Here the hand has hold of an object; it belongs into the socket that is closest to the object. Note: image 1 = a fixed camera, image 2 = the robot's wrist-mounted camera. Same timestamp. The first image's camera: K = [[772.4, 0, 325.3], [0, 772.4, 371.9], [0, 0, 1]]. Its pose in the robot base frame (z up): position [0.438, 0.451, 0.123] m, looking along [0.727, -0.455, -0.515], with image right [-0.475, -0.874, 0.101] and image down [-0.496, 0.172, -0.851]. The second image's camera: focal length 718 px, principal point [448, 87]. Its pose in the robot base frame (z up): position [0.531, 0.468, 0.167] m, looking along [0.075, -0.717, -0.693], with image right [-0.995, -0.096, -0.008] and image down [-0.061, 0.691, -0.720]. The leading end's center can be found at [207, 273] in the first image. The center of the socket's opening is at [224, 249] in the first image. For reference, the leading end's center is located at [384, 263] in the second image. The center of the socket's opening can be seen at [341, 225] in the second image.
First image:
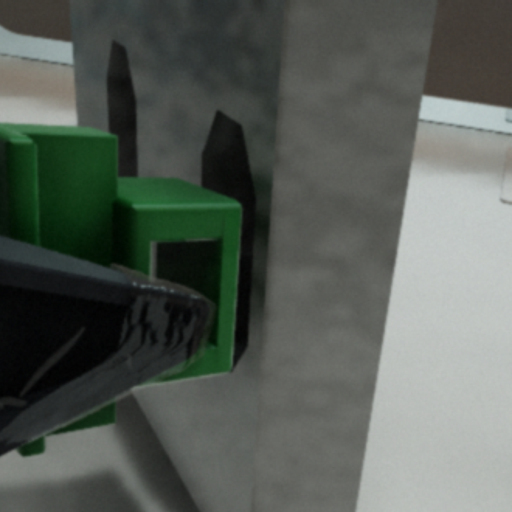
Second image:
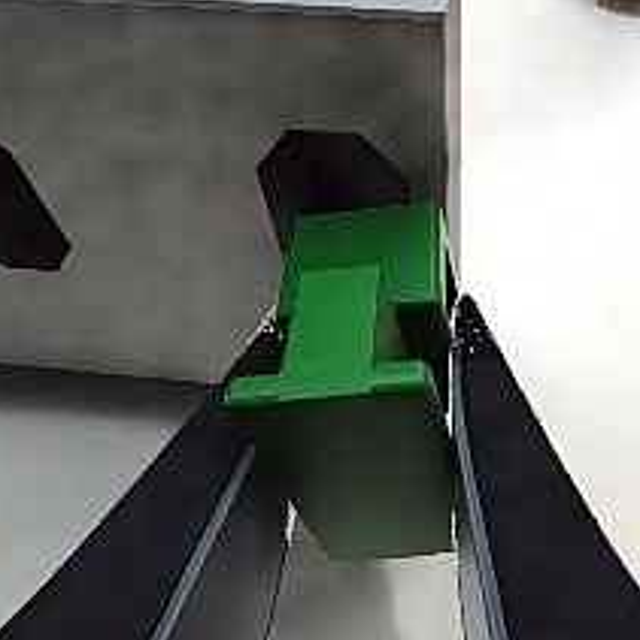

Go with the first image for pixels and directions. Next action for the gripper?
Tilt the object's rear end 3 degrees down in the image and 8 degrees farther from the camera, pivoting on its leading end. Shift the object 0.0038 m up in the image and 0.0071 m farther from the camera. Then slide it straight in.
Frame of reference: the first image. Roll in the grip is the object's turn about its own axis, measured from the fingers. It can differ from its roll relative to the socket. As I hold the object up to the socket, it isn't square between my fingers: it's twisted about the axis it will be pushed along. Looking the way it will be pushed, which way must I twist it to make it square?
Clockwise
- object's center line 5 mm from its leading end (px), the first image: [179, 275]
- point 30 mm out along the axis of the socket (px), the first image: [48, 267]
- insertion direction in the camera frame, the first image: [0.87, -0.17, 0.45]
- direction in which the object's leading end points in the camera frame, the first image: [0.80, -0.14, 0.58]
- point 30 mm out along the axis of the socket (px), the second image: [296, 408]
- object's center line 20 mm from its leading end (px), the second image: [375, 382]
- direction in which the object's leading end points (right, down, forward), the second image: [-0.02, -0.62, 0.79]
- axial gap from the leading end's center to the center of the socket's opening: 0.0063 m
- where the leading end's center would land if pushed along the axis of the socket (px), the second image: [390, 230]
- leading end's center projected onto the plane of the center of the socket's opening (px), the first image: [242, 269]
